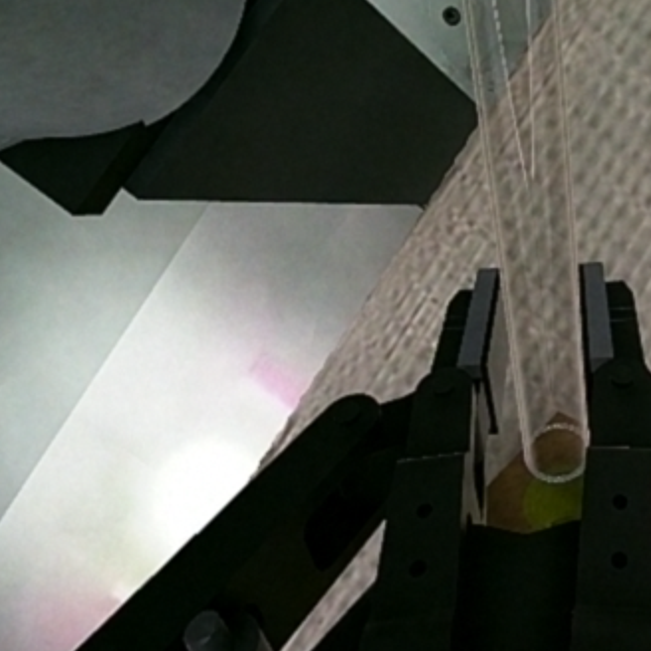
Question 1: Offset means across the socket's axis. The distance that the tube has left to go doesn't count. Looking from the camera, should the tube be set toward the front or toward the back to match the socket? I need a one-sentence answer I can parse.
It should be set toward the front.
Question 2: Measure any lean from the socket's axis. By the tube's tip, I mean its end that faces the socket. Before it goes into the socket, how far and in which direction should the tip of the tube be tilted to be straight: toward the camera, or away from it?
4° toward the camera
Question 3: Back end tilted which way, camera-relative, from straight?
Toward the camera.
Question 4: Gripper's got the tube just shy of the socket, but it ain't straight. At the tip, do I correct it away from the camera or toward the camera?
Toward
